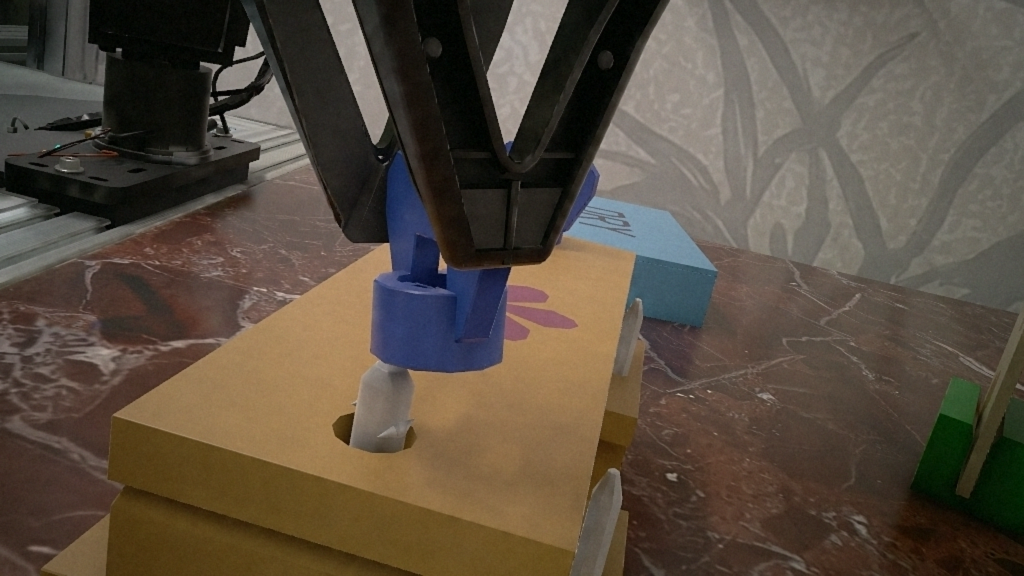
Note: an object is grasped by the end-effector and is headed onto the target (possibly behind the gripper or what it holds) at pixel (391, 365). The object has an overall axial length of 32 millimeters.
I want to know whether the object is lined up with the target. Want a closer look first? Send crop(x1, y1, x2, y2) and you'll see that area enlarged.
crop(320, 240, 540, 460)
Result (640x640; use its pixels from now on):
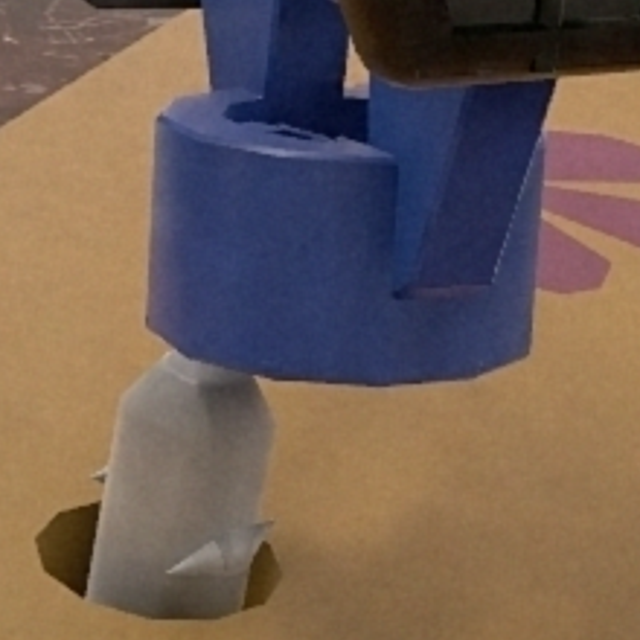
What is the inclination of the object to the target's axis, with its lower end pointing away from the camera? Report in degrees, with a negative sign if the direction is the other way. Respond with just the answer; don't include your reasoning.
-7.2
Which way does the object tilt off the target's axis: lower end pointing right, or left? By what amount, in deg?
Right, 7.3°
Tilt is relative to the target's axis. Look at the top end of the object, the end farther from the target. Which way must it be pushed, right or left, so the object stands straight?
Right
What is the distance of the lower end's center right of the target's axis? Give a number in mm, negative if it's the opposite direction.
7.2
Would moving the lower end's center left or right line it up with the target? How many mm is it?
Left, 7.2 mm
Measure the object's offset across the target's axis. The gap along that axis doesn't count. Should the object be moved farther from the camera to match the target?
Yes
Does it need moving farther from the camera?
Yes.
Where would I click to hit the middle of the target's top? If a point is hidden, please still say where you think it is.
x=208, y=364
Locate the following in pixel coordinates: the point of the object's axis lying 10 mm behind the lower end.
x=352, y=160
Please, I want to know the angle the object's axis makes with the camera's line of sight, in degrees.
74.7°
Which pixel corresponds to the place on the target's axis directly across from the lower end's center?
x=224, y=275
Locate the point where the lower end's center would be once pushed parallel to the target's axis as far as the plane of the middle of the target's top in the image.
x=323, y=427
